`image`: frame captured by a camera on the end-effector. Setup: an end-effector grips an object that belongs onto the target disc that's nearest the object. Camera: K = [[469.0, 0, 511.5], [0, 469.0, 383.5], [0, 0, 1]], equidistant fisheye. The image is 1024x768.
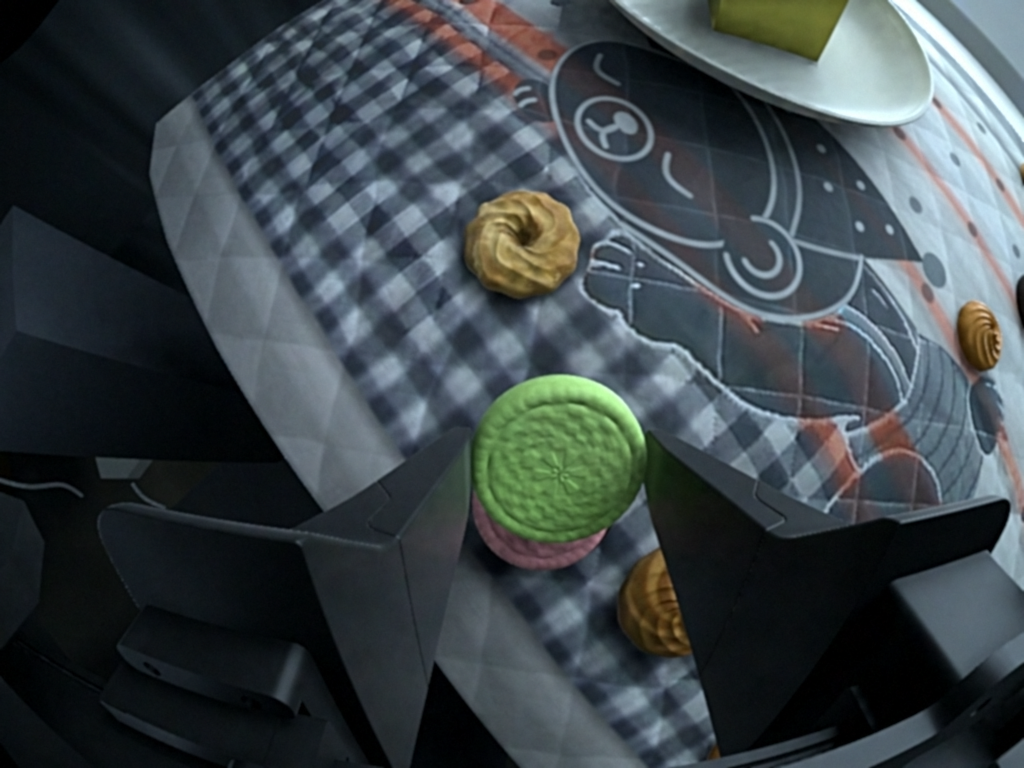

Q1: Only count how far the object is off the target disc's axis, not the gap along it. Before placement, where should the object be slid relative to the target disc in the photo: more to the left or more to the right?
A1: It should be slid more to the left.

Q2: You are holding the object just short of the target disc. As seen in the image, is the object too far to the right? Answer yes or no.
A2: Yes

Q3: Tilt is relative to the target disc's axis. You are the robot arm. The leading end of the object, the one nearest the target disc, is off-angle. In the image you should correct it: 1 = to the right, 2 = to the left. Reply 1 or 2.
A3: 1

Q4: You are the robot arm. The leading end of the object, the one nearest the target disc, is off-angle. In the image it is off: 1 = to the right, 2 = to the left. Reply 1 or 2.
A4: 2

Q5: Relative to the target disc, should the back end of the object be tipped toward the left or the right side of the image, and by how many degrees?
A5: Toward the left side, 3 degrees

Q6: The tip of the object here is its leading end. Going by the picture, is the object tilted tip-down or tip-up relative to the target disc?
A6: tip-up

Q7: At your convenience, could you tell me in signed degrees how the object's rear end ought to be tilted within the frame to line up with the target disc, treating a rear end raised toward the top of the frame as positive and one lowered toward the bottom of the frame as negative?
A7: +26°

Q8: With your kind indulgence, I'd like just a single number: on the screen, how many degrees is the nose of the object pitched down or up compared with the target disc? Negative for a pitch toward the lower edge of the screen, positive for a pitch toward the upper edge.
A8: +26°

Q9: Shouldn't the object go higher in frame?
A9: No

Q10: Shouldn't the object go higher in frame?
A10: No

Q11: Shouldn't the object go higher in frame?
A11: No
